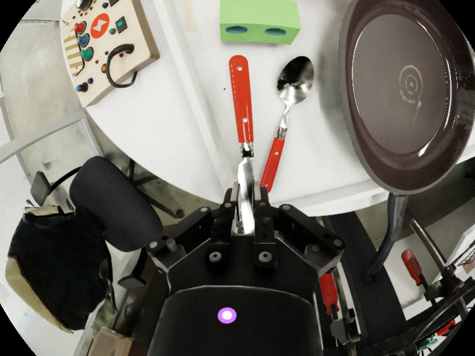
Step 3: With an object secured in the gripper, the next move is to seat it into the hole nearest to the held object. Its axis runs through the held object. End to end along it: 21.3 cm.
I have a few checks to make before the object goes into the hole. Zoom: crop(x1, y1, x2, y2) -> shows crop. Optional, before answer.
crop(170, 0, 290, 120)
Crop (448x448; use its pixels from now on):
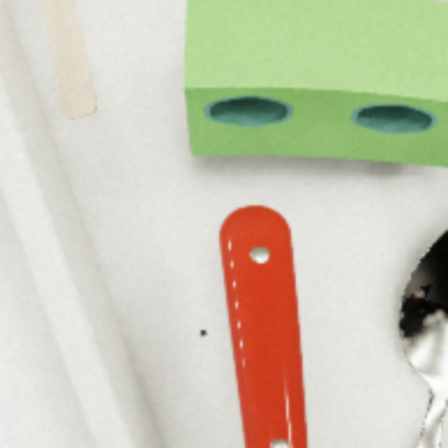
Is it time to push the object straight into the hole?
No. Tilt the object's rear end 4.5 degrees left, pivoting on its leading end. Shift the object 12.3 mm closer to the camera. Then guide it straight in.
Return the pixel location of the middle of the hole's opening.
(248, 111)
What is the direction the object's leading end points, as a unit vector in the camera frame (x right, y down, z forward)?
[-0.09, -0.97, -0.21]
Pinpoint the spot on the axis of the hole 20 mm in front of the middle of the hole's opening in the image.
(249, 173)
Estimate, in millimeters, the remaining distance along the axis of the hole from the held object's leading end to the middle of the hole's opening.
23.6 mm
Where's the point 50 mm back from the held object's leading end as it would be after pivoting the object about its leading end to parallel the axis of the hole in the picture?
(254, 384)
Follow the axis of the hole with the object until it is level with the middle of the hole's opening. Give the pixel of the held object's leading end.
(250, 135)
